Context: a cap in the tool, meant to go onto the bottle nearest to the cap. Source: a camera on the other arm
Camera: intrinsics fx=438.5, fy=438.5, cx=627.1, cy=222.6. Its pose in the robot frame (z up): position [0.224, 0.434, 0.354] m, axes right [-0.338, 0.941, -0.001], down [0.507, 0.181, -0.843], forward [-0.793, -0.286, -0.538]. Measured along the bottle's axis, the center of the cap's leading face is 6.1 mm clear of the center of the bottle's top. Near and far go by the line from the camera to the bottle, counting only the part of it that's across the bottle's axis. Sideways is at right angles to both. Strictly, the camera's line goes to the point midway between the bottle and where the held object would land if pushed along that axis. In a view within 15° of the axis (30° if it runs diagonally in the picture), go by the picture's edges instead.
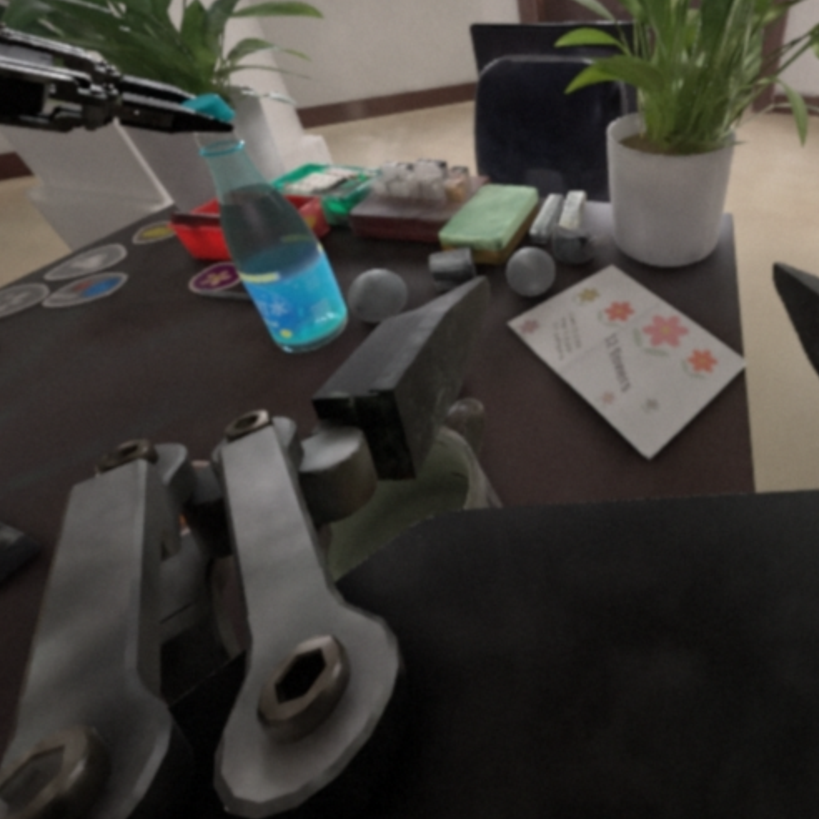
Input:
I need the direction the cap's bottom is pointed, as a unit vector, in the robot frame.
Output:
[-0.24, 0.03, -0.97]
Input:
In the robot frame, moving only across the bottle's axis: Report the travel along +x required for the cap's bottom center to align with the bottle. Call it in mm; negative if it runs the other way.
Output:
2.3
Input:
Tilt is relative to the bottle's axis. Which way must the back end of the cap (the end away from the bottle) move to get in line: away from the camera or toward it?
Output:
Away from the camera
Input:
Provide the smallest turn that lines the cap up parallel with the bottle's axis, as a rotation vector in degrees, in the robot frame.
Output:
[-2, -14, 0]
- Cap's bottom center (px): (213,122)
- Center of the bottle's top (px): (212,129)
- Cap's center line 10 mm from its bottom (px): (203,111)
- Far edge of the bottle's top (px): (210,126)
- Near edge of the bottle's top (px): (214,133)
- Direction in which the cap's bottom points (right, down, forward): [0.11, 0.70, 0.70]
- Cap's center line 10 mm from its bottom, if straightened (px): (206,109)
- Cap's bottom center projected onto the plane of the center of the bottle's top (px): (217,129)
